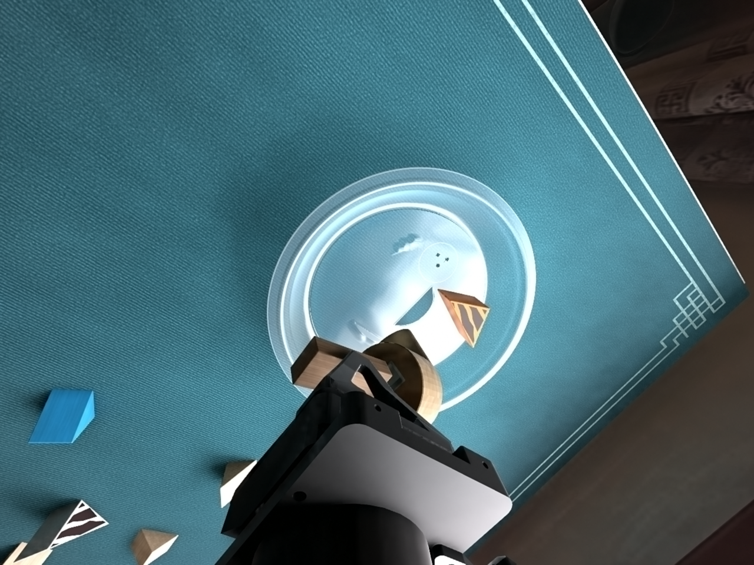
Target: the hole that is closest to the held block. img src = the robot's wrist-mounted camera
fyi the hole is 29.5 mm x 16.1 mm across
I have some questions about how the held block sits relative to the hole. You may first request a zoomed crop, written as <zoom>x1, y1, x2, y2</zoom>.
<zoom>240, 260, 430, 450</zoom>
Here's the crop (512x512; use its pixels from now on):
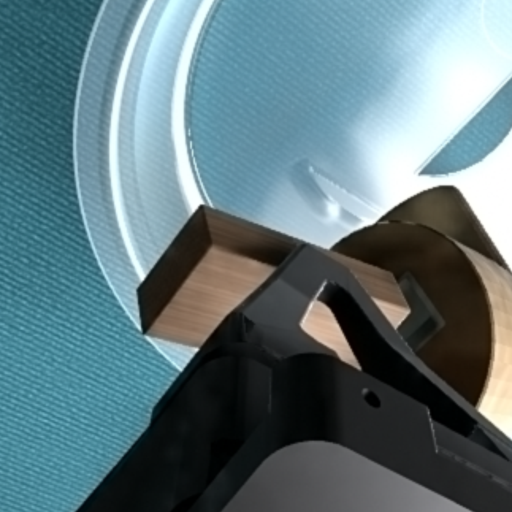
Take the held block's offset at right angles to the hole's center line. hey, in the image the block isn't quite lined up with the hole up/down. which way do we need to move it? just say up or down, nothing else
down
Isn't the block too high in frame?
Yes
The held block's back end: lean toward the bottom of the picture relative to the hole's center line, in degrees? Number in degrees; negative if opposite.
-1
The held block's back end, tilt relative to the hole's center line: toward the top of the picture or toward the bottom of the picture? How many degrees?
1° up
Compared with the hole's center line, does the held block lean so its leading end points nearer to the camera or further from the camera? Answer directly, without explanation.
Nearer
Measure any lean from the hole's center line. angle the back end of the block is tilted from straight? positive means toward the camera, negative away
-19°
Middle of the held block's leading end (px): (370, 328)
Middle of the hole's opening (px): (382, 338)
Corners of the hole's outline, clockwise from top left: (328, 351), (405, 277), (439, 325), (358, 401)
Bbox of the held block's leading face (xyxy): [331, 271, 412, 386]
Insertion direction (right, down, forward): [0.50, 0.40, 0.77]
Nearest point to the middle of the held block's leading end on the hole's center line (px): (369, 335)
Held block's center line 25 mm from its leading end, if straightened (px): (316, 313)
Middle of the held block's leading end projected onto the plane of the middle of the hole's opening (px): (383, 332)
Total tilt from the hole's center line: 19°
